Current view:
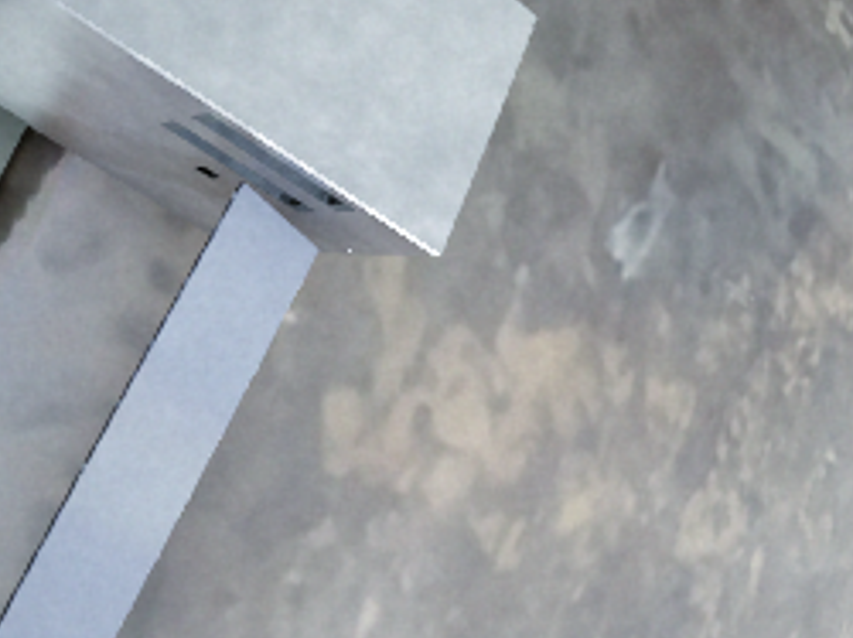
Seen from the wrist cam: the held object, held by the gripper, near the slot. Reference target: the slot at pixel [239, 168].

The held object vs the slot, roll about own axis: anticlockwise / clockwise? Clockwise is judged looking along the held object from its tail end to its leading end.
clockwise
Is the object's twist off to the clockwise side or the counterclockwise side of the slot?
clockwise
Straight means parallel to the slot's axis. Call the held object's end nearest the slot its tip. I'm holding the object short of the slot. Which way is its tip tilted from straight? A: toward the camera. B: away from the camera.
B
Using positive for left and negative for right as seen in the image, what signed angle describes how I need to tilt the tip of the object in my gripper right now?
3°
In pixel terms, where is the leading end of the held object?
(280, 216)
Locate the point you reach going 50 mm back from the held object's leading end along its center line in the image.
(130, 495)
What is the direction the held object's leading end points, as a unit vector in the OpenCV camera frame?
[0.44, -0.82, 0.35]
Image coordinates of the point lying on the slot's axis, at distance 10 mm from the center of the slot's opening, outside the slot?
(212, 225)
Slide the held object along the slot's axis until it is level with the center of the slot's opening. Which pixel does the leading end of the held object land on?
(287, 202)
